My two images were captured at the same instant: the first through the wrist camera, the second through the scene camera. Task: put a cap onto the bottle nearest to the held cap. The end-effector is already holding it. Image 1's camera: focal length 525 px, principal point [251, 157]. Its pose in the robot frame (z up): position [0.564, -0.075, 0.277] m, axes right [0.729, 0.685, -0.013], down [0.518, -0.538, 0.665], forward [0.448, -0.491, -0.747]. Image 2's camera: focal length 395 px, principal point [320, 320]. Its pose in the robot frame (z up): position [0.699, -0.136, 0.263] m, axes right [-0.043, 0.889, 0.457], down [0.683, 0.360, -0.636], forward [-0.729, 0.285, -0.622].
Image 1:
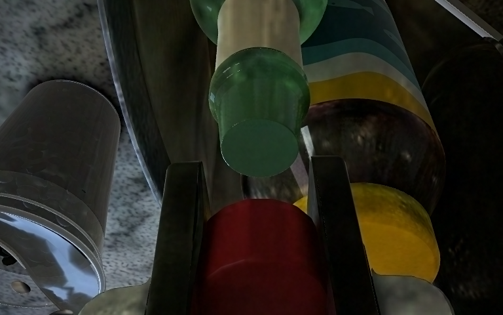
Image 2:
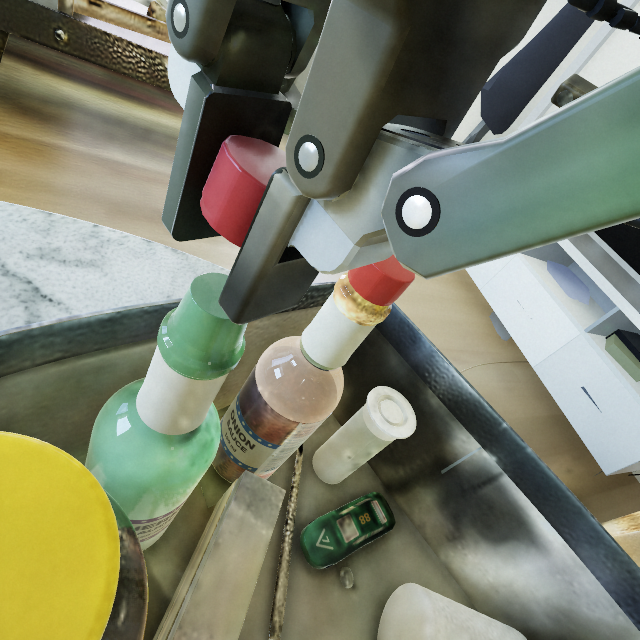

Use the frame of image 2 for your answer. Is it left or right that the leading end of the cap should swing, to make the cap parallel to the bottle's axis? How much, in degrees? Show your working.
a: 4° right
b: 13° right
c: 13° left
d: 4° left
Leading end at [249, 222]
10 mm back along its center line: [268, 186]
If it were straight, that would be at [265, 185]
The difference has a component of 3.2 px right
At about 4.83 px/mm, that's 3.2 / 4.83 = 0.7 mm
Its tail end leans asin(0.7 / 10) = 4° that way, so its leading end points left
Answer: a
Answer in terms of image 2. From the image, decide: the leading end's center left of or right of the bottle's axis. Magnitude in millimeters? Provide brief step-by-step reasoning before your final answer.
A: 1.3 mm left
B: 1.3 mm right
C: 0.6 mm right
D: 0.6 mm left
Leading end at [249, 222], bottle at [223, 295]
Gap along the axis ≈ 25.1 mm
Pushed straight on, it lands at [217, 296]
Its miss has a component of 4.8 px left
Scale that way ≈ 3.81 px/mm
Offset = 4.8 / 3.81 = 1.3 mm
Answer: A
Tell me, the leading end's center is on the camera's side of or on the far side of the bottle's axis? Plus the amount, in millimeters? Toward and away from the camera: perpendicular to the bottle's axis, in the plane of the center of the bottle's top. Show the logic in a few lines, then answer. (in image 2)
Image 2: leading end at [249, 222], bottle at [223, 295]
Image 1: leading end at [259, 243], bottle at [259, 149]
Let g be the gap along the axis, d the offset away from image 2's camera, and s the offset to the right in image 2
s ≈ -1.3 mm
In image 2 it looks 17.6 mm out along the axis: 0.74 g + 0.67 d + 0.01 s = 17.6
In image 1 it looks 17.9 mm out along the axis: 0.65 g - 0.55 d - 0.52 s = 17.9
Solving: g = 25.2 mm, d = -1.5 mm
Answer: 1.5 mm to the camera's side
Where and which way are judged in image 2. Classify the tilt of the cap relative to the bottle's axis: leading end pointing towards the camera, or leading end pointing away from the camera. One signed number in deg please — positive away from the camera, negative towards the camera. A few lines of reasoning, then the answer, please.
If it were straight, the cap would be seen about 58° from end-on
It's seen about 61° from end-on
Its tail end leans 61 - 58 = 3° away from the camera, so its leading end points towards the camera
Answer: -3
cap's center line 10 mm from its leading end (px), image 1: [261, 284]
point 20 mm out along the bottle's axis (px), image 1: [259, 216]
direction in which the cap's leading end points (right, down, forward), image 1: [-0.01, -0.61, 0.80]
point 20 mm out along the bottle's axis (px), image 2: [248, 239]
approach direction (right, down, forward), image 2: [-0.46, 0.64, 0.62]
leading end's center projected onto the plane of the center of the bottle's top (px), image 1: [259, 156]
